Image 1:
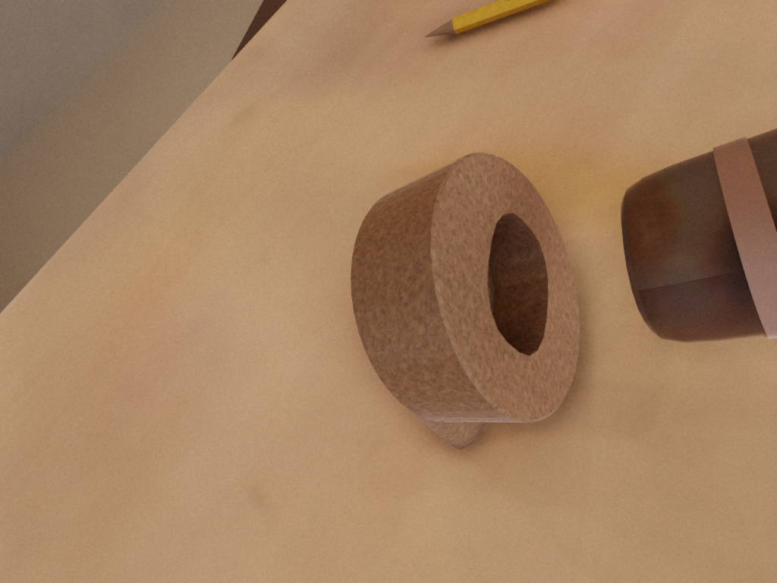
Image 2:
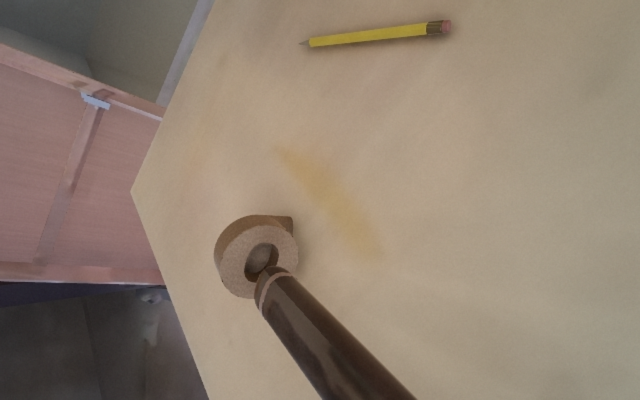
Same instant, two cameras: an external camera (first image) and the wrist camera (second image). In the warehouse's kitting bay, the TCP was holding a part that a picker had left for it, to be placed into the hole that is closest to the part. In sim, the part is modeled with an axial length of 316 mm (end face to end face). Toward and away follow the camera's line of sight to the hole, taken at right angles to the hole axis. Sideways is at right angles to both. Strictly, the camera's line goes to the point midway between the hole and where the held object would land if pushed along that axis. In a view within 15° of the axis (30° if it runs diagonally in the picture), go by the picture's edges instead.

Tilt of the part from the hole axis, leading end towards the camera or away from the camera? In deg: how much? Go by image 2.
away, 1 deg
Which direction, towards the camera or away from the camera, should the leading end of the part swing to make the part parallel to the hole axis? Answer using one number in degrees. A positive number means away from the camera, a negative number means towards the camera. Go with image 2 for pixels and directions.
-1
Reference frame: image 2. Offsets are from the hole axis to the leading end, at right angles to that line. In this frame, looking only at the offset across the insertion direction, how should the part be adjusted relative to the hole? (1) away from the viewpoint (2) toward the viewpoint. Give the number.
2
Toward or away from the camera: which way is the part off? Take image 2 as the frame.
Away from the camera
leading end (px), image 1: (640, 263)
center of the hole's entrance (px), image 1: (520, 281)
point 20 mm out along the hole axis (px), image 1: (612, 261)
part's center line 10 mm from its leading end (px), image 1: (705, 247)
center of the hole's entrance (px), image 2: (261, 263)
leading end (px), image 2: (269, 284)
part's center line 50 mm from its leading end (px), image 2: (304, 326)
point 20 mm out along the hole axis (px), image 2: (271, 276)
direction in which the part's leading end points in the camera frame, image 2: [-0.52, -0.23, 0.82]
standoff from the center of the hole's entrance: 25.9 mm
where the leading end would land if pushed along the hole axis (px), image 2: (257, 267)
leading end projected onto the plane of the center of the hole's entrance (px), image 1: (513, 290)
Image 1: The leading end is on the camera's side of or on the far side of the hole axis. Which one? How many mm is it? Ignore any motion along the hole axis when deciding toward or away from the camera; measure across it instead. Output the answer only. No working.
camera's side, 4.2 mm
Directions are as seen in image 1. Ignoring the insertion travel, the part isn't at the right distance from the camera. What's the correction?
Move it farther from the camera.
